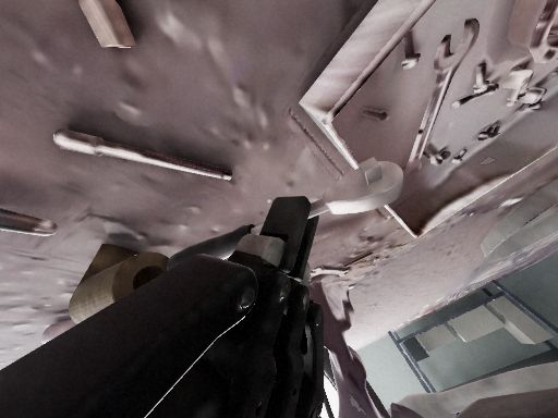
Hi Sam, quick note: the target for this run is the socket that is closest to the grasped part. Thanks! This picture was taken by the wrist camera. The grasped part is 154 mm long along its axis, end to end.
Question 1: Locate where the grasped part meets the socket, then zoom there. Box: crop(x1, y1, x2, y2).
crop(110, 160, 280, 330)
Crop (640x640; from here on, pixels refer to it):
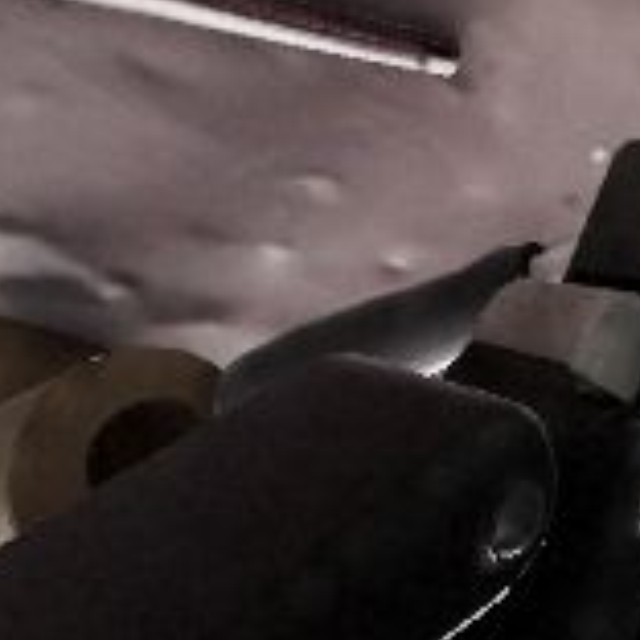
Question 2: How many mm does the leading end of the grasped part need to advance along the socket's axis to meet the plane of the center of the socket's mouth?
15.4 mm
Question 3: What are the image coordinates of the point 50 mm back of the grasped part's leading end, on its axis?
[425, 326]
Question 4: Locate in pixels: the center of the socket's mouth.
[152, 457]
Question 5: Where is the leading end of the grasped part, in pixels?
[237, 404]
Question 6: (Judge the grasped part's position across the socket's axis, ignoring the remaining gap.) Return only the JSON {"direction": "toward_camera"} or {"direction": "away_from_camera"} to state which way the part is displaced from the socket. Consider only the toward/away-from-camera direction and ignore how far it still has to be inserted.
{"direction": "away_from_camera"}
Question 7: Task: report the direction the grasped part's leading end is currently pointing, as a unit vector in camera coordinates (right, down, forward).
[-0.86, 0.38, 0.34]
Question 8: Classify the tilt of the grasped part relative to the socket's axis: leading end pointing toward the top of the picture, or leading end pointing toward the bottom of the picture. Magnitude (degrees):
down, 0.5°
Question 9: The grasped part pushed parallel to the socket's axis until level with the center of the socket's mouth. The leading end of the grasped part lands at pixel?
[188, 423]
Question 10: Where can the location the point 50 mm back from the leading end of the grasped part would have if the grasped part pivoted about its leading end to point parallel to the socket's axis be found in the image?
[427, 327]
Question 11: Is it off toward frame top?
Yes
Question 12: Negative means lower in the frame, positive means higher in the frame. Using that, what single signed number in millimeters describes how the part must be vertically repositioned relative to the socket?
-3.6 mm
